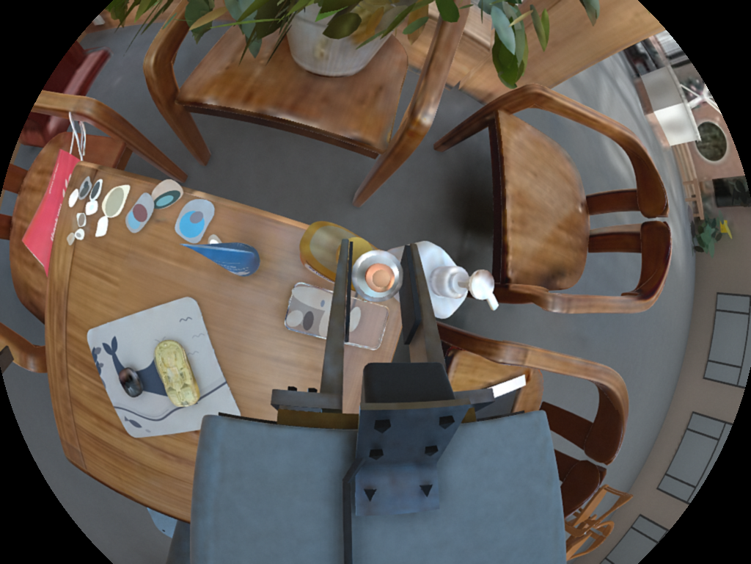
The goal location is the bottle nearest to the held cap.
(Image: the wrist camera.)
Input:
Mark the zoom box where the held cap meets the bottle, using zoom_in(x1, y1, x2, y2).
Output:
zoom_in(320, 220, 430, 330)
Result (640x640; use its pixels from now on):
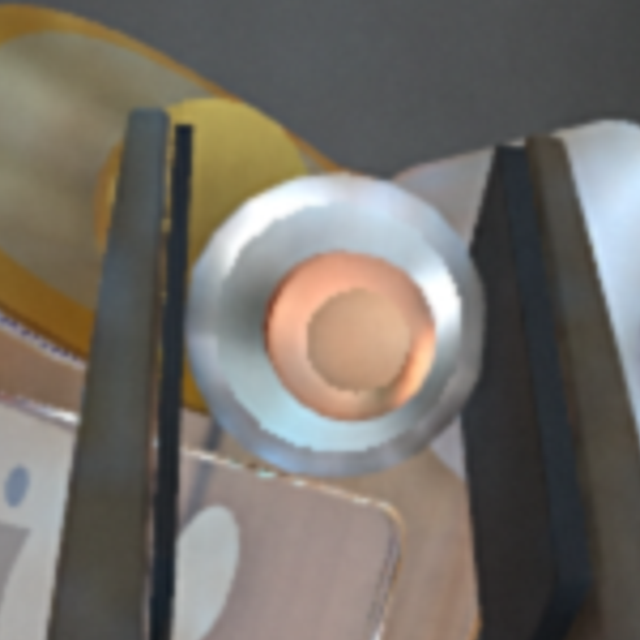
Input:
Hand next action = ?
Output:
Swing the held cap's tail end 11° right and 2° toward the top of the picture, pivoting on its leading end. Shift the held cap 9 mm left and 14 mm toward the top of the picture. Then push it straight on.
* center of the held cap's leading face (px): [323, 316]
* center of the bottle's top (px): [212, 201]
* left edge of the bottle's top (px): [109, 200]
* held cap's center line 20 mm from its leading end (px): [340, 329]
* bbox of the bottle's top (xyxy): [110, 98, 311, 305]
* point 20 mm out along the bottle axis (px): [250, 191]
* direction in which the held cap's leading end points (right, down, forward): [-0.09, -0.09, 0.99]
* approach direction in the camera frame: [-0.28, -0.05, 0.96]
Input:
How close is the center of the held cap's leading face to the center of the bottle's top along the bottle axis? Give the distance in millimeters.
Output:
Unclear when looking along the axis: about 10 to 29 mm. A side view would settle it.
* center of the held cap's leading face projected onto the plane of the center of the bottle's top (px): [287, 314]
